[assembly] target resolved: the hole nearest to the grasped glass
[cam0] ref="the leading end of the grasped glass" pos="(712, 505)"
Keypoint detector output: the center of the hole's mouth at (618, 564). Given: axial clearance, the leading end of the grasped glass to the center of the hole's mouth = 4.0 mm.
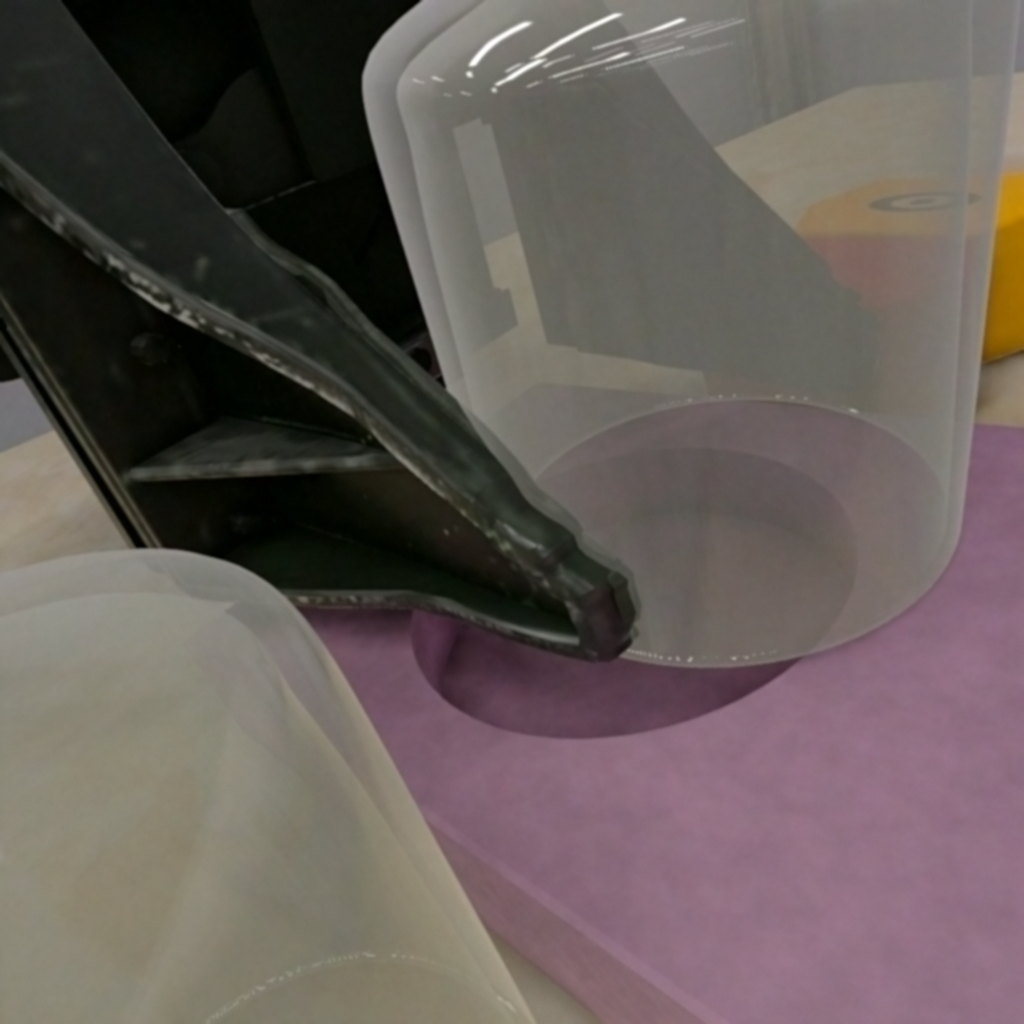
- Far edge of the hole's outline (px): (602, 459)
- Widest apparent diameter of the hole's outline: 458 px
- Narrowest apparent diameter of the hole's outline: 274 px
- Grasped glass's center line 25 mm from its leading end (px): (696, 360)
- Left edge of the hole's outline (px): (412, 613)
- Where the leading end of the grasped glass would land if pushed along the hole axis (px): (716, 526)
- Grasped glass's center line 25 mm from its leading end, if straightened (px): (680, 359)
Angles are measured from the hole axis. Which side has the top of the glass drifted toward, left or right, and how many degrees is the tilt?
Right, 4.5°
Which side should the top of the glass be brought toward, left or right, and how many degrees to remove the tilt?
Left, 4.5°
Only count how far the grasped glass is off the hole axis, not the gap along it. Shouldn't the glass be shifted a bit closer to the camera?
Yes
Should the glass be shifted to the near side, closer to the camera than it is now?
Yes
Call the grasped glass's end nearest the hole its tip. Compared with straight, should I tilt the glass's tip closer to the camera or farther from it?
Closer to the camera.
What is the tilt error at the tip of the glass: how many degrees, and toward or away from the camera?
3.4° away from the camera
